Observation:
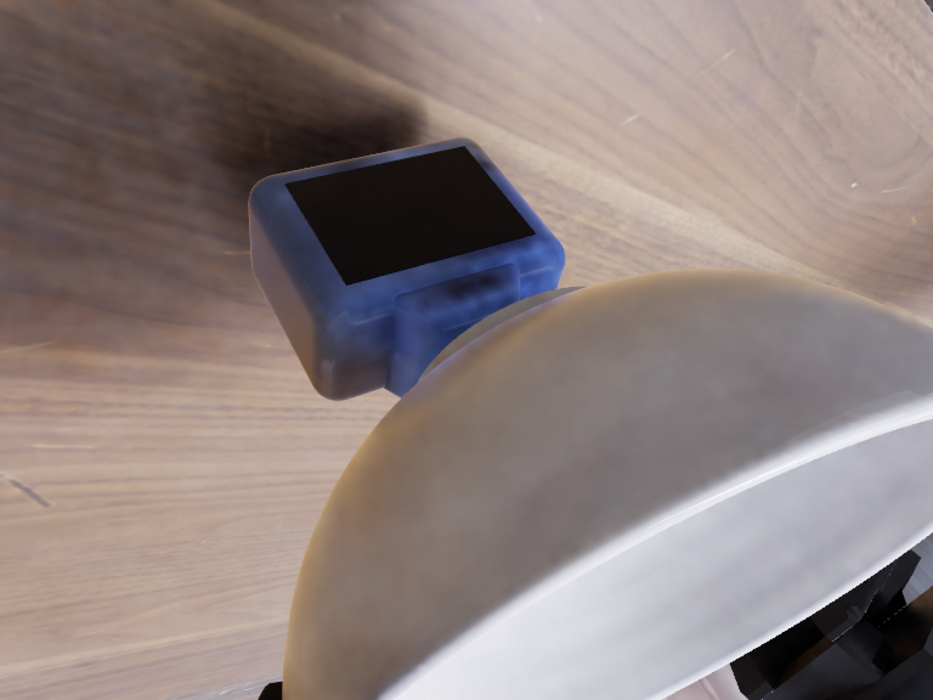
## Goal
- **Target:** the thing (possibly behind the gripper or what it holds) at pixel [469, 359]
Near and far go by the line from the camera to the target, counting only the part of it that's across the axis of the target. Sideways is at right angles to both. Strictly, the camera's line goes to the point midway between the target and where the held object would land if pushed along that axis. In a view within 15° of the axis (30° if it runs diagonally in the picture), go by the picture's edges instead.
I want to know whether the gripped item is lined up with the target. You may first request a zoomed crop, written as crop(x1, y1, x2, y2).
crop(350, 120, 930, 700)
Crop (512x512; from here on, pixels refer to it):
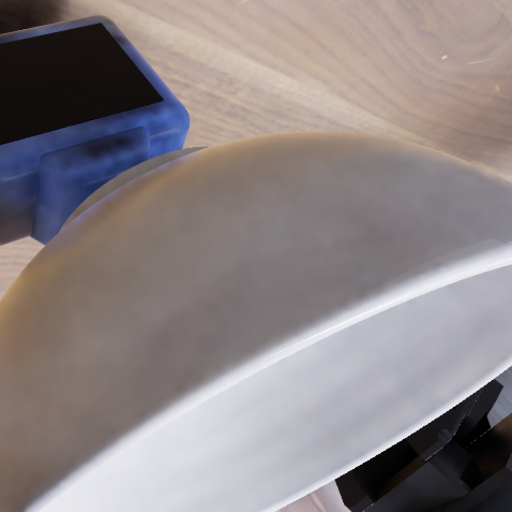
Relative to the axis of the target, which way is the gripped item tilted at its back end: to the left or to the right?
Left
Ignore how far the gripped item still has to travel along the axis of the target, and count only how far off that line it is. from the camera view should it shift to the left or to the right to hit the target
to the left
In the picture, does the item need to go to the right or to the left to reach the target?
It needs to go to the left.
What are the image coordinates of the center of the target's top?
(105, 211)
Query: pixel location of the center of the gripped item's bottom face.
(152, 222)
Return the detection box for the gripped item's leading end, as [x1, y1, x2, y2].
[52, 146, 248, 286]
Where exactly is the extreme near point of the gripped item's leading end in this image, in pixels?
(121, 172)
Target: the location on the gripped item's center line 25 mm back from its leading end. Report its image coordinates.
(198, 303)
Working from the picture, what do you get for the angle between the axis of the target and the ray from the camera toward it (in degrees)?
59.8
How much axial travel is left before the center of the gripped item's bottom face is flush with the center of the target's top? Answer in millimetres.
10.5 mm
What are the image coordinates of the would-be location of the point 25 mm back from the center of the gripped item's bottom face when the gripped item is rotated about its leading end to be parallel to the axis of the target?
(206, 299)
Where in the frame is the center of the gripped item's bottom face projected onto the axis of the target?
(125, 241)
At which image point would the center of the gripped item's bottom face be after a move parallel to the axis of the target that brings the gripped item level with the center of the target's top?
(132, 193)
